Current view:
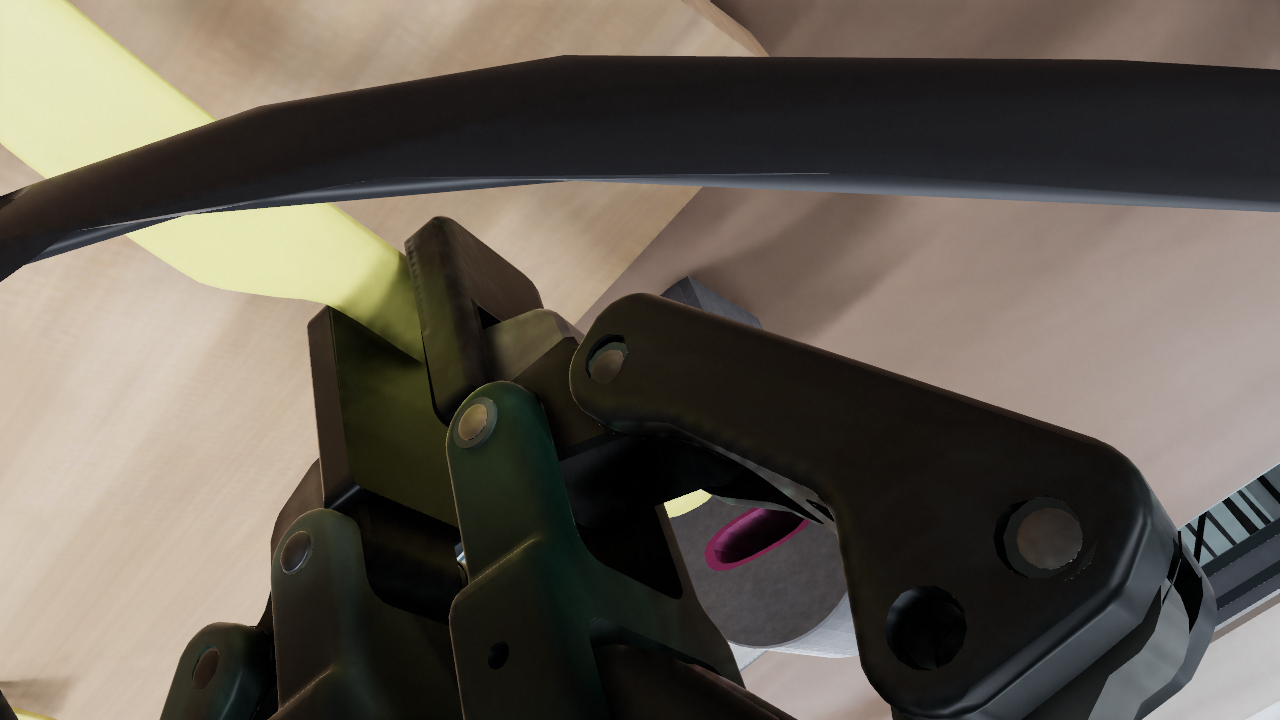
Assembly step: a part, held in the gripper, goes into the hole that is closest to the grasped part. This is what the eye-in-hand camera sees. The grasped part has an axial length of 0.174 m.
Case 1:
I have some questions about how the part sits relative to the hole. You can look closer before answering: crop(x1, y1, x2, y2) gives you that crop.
crop(610, 390, 860, 640)
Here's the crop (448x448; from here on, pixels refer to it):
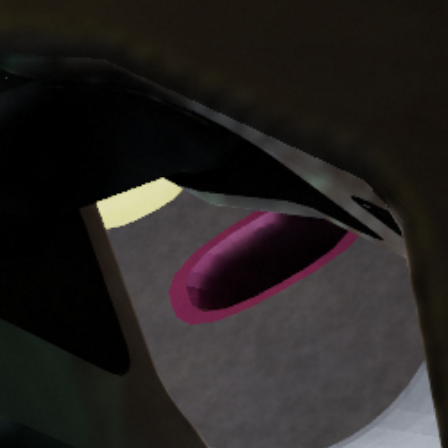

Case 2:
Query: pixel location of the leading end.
(150, 204)

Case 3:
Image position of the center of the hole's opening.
(268, 250)

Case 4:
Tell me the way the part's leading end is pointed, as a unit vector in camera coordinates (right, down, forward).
[0.55, 0.46, 0.70]

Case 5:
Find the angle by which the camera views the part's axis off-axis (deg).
38 degrees

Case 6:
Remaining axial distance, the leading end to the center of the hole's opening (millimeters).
22 mm

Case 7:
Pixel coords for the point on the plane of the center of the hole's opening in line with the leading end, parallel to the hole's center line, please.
(249, 234)

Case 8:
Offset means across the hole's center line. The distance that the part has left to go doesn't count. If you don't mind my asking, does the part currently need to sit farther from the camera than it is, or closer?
closer

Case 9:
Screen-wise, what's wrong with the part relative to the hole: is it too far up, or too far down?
It's too far up on the screen.

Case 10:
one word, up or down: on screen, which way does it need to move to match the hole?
down

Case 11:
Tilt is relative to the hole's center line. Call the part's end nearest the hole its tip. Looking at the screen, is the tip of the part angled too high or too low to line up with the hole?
Too low

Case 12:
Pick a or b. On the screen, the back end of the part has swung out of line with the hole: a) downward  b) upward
b
